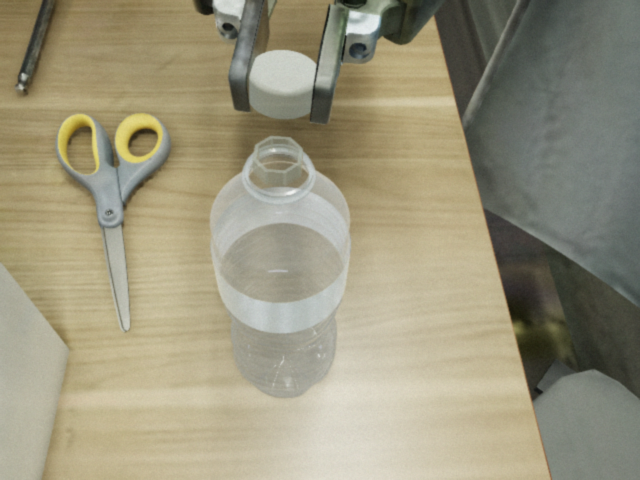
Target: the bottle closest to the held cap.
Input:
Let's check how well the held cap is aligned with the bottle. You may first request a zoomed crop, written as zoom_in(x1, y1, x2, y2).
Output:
zoom_in(200, 40, 370, 210)
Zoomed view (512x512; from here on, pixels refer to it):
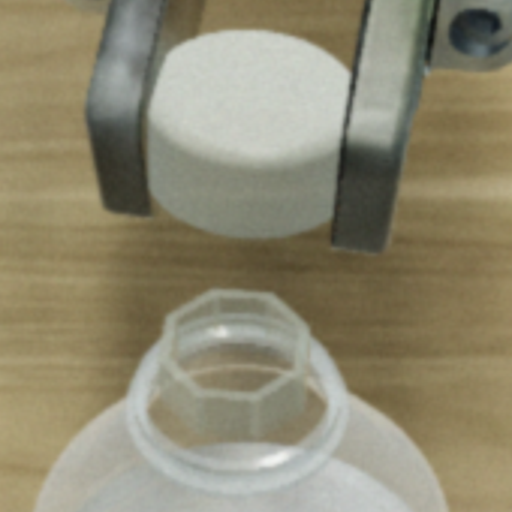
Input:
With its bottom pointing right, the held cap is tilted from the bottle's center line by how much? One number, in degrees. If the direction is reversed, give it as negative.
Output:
-3
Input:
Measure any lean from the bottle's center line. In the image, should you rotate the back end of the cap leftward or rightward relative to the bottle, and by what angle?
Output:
Leftward, 3°
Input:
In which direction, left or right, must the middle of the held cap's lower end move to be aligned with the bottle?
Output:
Left
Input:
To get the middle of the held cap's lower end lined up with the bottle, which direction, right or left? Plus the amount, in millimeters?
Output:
2 mm left
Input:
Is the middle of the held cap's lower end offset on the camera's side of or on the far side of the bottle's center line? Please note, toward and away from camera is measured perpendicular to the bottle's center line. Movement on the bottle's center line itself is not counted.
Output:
Far side
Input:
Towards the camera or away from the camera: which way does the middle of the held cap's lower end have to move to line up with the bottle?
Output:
Towards
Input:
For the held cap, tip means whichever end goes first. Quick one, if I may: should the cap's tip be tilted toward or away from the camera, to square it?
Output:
Away
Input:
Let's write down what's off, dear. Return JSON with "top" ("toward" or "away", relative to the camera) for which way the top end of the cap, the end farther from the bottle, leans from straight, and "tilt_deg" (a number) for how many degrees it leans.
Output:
{"top": "away", "tilt_deg": 4}
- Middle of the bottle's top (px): [234, 343]
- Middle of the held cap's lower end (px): [250, 169]
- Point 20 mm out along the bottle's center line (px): [231, 228]
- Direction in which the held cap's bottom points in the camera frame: [-0.09, 0.62, 0.78]
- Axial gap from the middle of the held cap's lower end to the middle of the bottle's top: 24 mm
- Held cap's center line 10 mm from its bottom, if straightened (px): [248, 102]
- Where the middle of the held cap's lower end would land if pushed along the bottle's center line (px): [252, 309]
